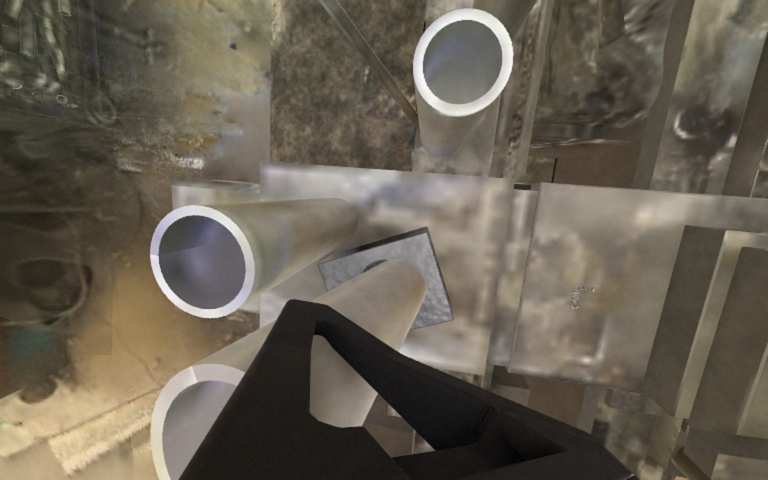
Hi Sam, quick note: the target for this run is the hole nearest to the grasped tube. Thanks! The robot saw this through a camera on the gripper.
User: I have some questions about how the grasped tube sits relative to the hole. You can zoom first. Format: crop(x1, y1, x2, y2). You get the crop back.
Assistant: crop(210, 160, 530, 480)
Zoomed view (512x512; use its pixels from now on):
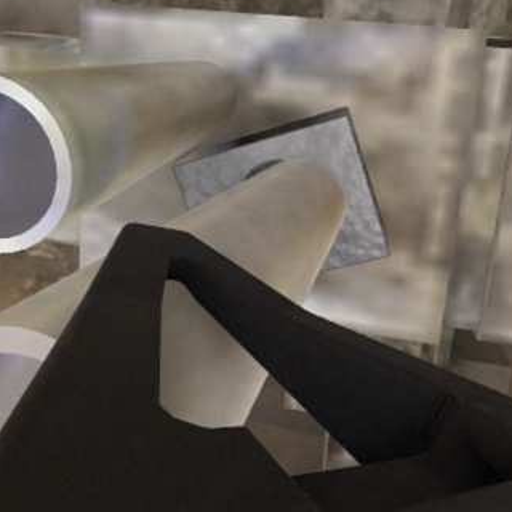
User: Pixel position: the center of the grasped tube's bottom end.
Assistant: (299, 204)
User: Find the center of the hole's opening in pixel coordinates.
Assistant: (280, 202)
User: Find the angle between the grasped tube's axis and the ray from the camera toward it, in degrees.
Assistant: 19.0
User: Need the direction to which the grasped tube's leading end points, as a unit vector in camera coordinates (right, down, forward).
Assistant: [0.27, -0.07, 0.96]
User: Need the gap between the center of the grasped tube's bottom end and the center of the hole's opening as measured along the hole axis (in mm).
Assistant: 13.4
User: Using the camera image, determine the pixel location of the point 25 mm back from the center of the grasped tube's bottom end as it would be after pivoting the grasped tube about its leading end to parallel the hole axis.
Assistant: (293, 223)
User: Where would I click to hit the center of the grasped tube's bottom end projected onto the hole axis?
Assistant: (277, 211)
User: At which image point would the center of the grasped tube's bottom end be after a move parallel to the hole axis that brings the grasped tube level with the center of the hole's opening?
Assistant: (301, 196)
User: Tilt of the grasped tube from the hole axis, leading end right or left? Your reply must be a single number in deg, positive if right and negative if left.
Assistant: 8.6
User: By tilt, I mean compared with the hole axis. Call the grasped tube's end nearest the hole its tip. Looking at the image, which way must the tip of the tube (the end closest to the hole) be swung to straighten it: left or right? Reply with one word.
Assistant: left
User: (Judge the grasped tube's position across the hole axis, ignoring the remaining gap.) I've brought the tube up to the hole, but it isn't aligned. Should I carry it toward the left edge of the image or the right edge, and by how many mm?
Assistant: The left edge, 9.0 mm
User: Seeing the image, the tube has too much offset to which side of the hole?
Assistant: The right
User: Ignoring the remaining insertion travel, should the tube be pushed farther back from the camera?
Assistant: Yes.
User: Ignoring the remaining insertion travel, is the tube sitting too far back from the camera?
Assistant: No.
